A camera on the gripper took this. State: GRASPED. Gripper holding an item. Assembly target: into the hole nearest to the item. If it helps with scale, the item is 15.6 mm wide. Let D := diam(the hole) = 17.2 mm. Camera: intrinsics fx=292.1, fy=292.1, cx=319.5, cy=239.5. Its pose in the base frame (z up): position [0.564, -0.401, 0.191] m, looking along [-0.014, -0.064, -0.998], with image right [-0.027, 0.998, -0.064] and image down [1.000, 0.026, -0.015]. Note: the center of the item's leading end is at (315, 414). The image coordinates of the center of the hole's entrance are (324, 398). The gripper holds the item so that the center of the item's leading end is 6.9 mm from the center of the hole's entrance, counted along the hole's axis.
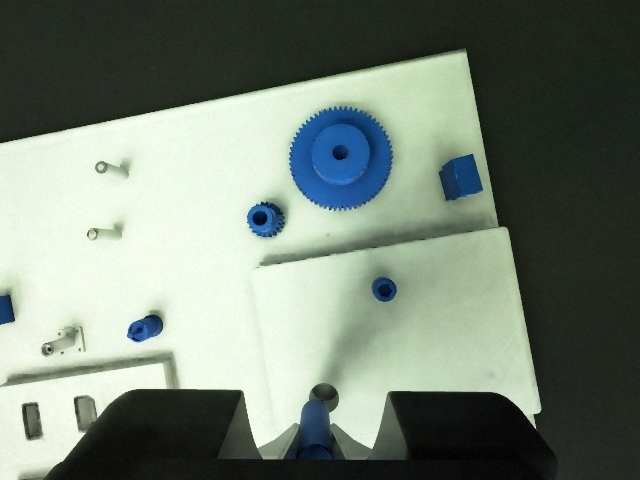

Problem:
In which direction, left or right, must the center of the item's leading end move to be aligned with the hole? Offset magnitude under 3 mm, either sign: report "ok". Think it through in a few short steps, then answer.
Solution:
Leading end at (315, 414), hole at (324, 398)
Gap along the axis ≈ 6.9 mm
Pushed straight in, it lands at (316, 407)
Its miss has a component of 6.9 px left
Scale that way ≈ 1.73 px/mm
Offset = 6.9 / 1.73 = 4.0 mm
Answer: Right
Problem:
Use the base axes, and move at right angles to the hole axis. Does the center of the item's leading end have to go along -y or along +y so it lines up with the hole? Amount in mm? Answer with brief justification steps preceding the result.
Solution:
Move right ≈ 4.0 mm, along [0.09, 1.00, 0.00]
Move to the far side ≈ -5.8 mm, along [1.00, -0.09, 0.00]
y: 4.0 × 1.0 + -5.8 × -0.09 = 4.5 mm
Answer: +y, 4.5 mm
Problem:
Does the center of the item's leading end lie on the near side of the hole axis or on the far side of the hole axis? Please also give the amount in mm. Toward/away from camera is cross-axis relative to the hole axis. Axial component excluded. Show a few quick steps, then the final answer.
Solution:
Leading end at (315, 414), hole at (324, 398)
Gap along the axis ≈ 6.9 mm
Pushed straight in, it lands at (316, 407)
Its miss has a component of 10.0 px to the far side
Scale that way ≈ 1.73 px/mm
Offset = 10.0 / 1.73 = 5.8 mm
Answer: Far side, 5.8 mm
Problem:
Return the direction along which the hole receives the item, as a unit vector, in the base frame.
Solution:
[0.00, 0.00, -1.00]
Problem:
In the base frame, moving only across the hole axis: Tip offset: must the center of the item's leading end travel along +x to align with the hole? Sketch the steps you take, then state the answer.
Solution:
Move right ≈ 4.0 mm, along [0.09, 1.00, 0.00]
Move to the far side ≈ -5.8 mm, along [1.00, -0.09, 0.00]
x: 4.0 × 0.09 + -5.8 × 1.0 = -5.4 mm
Answer: No
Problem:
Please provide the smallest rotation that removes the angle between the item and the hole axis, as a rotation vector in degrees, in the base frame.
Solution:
[4, 9, 0]
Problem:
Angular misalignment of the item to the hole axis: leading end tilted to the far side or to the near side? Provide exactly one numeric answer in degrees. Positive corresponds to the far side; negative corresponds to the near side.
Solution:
+9
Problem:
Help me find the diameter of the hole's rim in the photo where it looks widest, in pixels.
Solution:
31 px
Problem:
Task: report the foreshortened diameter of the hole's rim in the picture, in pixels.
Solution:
29 px
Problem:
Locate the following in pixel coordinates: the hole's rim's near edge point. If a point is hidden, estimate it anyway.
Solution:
(325, 383)
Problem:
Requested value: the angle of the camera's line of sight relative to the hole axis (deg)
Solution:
28°
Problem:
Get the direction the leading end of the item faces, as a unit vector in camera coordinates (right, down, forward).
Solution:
[-0.01, 0.17, 0.99]
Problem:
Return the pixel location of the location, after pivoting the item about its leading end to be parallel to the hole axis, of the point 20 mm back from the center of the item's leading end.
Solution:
(311, 437)
